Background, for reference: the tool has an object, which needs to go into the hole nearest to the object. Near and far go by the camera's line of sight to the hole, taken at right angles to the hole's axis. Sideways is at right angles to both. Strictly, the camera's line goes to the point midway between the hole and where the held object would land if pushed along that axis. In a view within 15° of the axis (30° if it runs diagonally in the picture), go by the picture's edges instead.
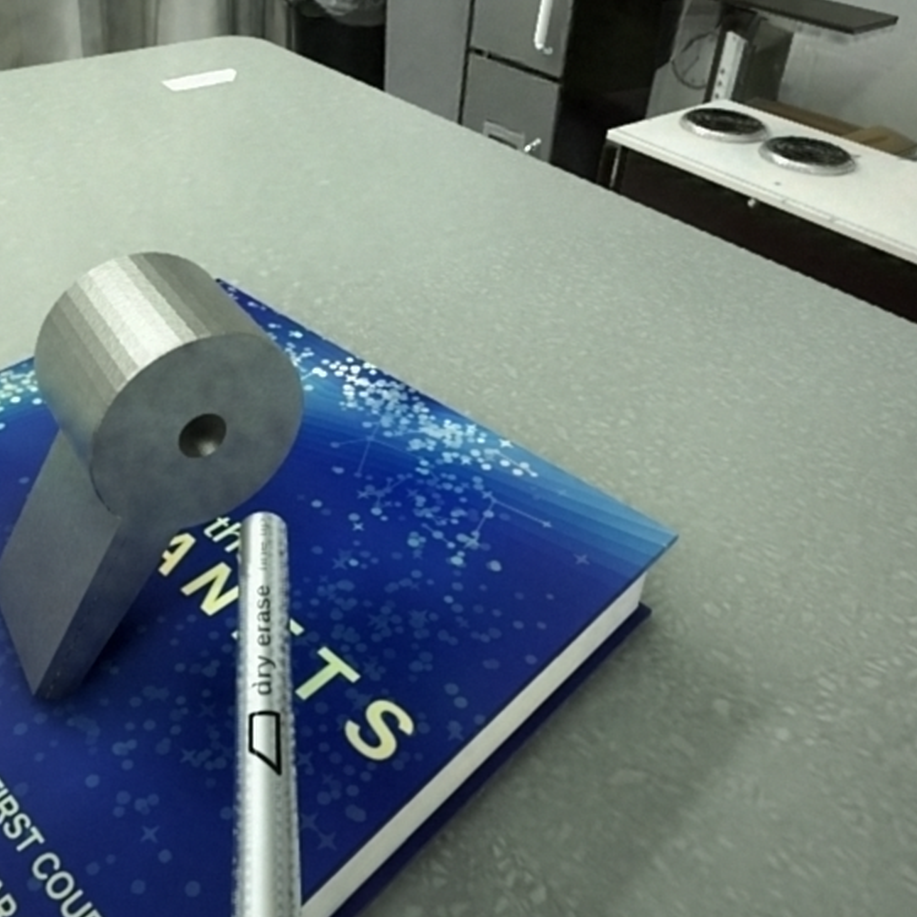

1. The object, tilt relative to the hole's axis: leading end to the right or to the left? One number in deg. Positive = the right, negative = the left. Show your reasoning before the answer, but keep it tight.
Leading end at [262, 528]
50 mm back along its center line: [264, 746]
If it were straight, that would be at [399, 714]
The difference has a component of 127.0 px to the left
At about 6.22 px/mm, that's 127.0 / 6.22 = 20.4 mm
Its rear end leans asin(20.4 / 50) = 24° that way, so its leading end points to the right
Final answer: +24

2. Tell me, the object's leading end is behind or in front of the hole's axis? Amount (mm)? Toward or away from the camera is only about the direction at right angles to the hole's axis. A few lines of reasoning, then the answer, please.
Leading end at [262, 528], hole at [202, 435]
Gap along the axis ≈ 27.5 mm
Pushed straight in, it lands at [207, 452]
Its miss has a component of 16.0 px away from the viewer
Scale that way ≈ 3.21 px/mm
Offset = 16.0 / 3.21 = 5.0 mm
Final answer: Behind, 5.0 mm

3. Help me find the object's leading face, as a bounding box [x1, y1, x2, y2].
[239, 510, 286, 545]

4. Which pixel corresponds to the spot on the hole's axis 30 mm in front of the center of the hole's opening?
[264, 518]

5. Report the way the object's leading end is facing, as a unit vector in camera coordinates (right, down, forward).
[-0.02, -0.50, 0.87]

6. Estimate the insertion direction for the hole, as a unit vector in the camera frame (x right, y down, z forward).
[-0.47, -0.44, 0.77]

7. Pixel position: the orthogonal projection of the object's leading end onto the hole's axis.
[258, 510]

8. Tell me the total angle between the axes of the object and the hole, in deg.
27°
